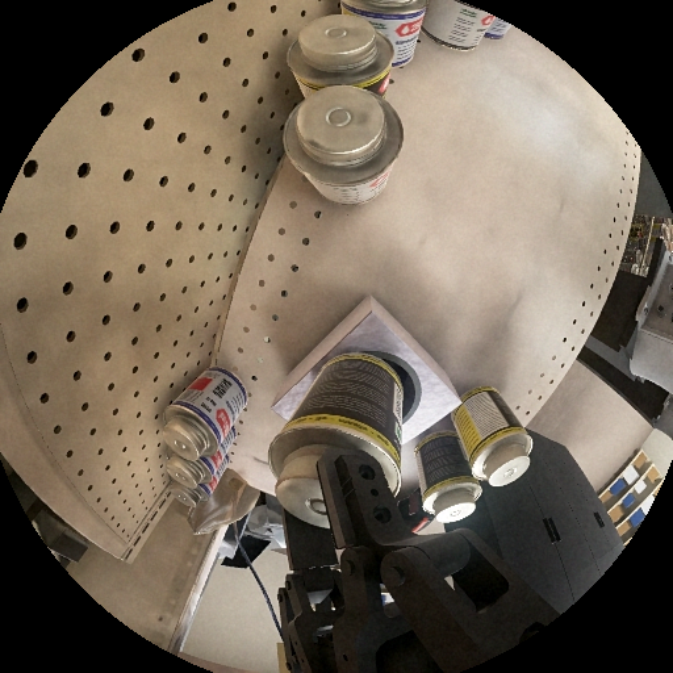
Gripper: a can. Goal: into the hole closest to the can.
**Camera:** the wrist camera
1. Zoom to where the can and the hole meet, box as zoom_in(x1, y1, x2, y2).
zoom_in(240, 300, 520, 580)
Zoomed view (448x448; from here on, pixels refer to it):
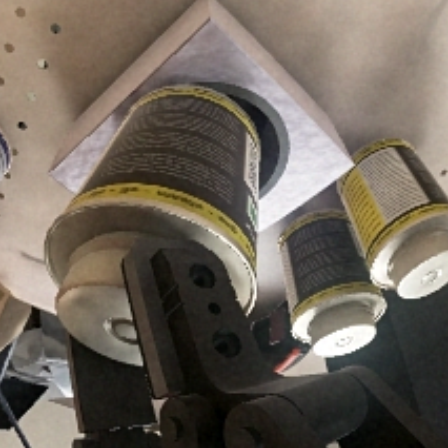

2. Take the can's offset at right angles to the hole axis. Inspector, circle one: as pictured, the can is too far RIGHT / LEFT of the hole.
Left

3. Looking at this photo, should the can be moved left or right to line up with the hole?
It should be moved right.

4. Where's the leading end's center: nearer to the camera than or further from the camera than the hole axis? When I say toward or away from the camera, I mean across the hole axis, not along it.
Nearer

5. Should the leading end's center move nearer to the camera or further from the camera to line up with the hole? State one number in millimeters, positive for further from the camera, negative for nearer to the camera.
10.7

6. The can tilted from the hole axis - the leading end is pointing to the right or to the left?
Right

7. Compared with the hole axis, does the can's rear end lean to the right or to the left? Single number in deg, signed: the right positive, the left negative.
-7.6

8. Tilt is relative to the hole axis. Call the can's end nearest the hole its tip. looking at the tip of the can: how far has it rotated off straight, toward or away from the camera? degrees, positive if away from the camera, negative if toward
+3.6°

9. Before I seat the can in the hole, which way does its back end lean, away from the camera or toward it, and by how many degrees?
Toward the camera, by 3.6 degrees.
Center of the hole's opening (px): (207, 157)
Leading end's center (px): (188, 150)
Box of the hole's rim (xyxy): [134, 92, 279, 209]
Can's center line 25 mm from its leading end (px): (178, 182)
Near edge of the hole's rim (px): (208, 91)
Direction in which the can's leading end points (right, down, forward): [0.23, -0.31, 0.92]
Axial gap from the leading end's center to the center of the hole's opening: 9.4 mm
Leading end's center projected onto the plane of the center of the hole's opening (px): (188, 139)
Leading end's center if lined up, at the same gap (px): (207, 168)
